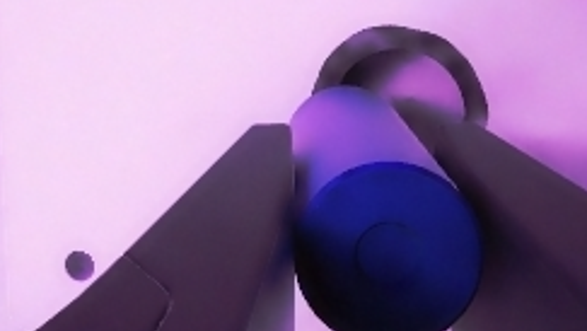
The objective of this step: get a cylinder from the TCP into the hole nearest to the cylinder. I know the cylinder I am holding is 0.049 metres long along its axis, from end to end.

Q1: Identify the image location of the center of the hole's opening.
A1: (397, 113)

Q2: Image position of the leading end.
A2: (345, 145)

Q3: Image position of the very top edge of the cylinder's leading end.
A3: (345, 85)

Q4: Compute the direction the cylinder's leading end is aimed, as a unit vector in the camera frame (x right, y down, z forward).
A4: [0.04, -0.05, 1.00]

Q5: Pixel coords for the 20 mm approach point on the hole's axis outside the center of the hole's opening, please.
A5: (386, 152)

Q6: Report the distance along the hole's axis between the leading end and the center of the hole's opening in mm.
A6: Hard to tell when looking along the axis: probably 0 to 7 mm. A side view would settle it.

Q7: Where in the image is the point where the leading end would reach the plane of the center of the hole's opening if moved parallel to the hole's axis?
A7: (346, 142)

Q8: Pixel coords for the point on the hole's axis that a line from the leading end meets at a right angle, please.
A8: (396, 116)

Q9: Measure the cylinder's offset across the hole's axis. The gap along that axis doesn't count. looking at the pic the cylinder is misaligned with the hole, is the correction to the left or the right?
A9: to the right

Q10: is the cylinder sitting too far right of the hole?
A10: no

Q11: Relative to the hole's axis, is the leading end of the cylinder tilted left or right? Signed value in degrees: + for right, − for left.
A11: -10

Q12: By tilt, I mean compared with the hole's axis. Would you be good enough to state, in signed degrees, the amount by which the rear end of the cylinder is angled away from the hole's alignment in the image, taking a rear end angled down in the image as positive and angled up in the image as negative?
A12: -4°

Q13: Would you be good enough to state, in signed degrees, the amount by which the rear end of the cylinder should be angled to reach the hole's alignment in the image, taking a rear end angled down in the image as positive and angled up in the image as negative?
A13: +4°

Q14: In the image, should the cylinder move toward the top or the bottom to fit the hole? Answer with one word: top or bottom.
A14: top

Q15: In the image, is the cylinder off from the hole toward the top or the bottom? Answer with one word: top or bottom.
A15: bottom
